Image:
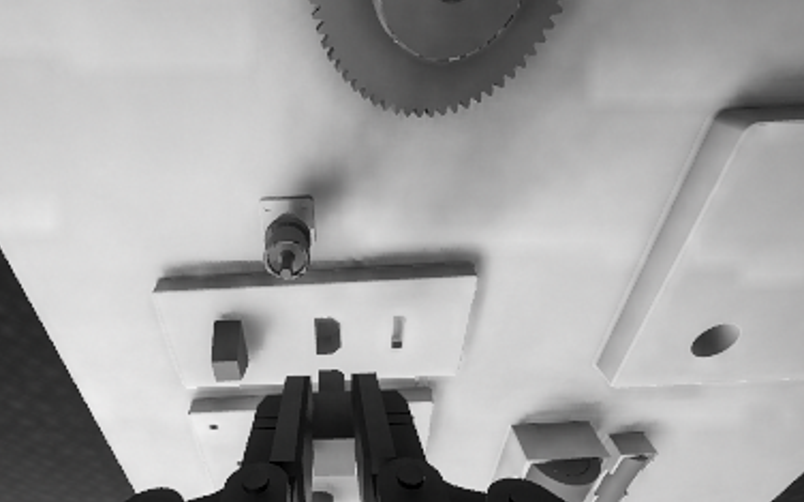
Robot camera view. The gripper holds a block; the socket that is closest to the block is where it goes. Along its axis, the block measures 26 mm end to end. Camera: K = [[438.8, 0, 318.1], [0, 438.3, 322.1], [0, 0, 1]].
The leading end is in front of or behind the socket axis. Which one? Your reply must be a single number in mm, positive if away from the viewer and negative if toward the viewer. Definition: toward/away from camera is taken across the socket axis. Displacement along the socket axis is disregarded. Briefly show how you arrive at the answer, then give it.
Leading end at (331, 385), socket at (328, 336)
Gap along the axis ≈ 29.9 mm
Pushed straight in, it lands at (328, 328)
Its miss has a component of 7.6 px toward the viewer
Scale that way ≈ 2.0 px/mm
Offset = 7.6 / 2.0 = 3.8 mm
Answer: -3.8

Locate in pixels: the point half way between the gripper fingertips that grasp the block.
(332, 417)

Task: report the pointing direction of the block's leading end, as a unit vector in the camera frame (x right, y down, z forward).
[0.00, -0.70, 0.72]

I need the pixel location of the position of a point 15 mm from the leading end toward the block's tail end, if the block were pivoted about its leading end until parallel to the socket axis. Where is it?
(334, 422)
